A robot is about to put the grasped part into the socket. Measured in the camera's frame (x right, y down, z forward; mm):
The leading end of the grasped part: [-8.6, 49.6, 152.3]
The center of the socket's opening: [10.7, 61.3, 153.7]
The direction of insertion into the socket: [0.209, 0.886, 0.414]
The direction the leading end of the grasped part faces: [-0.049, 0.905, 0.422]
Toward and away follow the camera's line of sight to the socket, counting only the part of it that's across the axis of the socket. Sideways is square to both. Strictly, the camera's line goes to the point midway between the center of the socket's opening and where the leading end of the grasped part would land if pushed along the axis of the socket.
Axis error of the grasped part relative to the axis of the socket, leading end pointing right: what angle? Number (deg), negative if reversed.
-15
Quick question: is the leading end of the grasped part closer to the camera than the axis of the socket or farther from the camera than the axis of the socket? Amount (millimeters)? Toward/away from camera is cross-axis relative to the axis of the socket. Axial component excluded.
farther, 6.8 mm
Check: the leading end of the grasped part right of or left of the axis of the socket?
left
